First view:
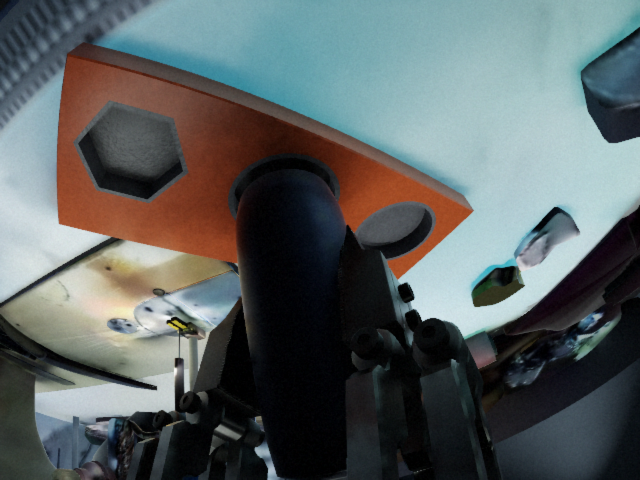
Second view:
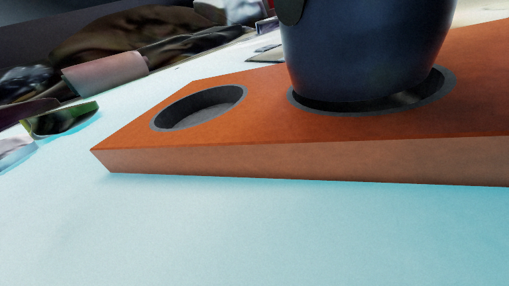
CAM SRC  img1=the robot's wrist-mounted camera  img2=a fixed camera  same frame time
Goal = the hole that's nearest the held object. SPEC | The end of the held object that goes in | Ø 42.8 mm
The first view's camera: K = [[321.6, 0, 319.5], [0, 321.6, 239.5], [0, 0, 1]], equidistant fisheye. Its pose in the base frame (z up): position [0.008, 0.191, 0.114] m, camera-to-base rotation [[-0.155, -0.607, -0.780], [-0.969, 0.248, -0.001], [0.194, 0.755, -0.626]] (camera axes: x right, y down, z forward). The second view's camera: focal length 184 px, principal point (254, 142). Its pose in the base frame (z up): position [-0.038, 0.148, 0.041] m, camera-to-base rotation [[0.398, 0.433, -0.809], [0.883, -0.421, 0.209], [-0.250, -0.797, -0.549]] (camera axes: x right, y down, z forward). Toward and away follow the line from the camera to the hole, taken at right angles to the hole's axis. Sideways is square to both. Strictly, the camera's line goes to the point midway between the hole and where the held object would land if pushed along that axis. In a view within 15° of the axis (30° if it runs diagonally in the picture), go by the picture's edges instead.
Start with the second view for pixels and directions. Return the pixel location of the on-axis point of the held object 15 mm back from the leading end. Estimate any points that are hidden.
(352, 32)
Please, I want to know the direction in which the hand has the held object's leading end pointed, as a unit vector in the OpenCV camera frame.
[0.25, 0.80, 0.55]
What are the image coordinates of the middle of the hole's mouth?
(356, 81)
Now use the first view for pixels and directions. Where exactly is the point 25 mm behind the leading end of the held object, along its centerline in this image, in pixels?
(294, 249)
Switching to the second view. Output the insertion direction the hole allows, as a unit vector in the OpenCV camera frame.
[0.25, 0.80, 0.55]
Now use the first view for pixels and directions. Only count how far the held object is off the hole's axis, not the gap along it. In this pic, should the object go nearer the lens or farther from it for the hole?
Nearer
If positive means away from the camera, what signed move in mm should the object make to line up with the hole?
-2.3 mm
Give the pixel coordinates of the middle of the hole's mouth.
(284, 200)
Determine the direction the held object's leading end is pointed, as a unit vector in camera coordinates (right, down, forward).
[-0.19, -0.76, 0.63]
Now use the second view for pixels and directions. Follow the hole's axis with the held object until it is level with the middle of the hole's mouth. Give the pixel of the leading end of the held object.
(350, 80)
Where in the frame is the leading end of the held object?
(350, 80)
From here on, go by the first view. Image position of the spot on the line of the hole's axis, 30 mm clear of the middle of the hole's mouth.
(294, 255)
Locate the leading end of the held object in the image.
(285, 204)
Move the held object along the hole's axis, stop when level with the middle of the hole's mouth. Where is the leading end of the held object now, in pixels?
(285, 204)
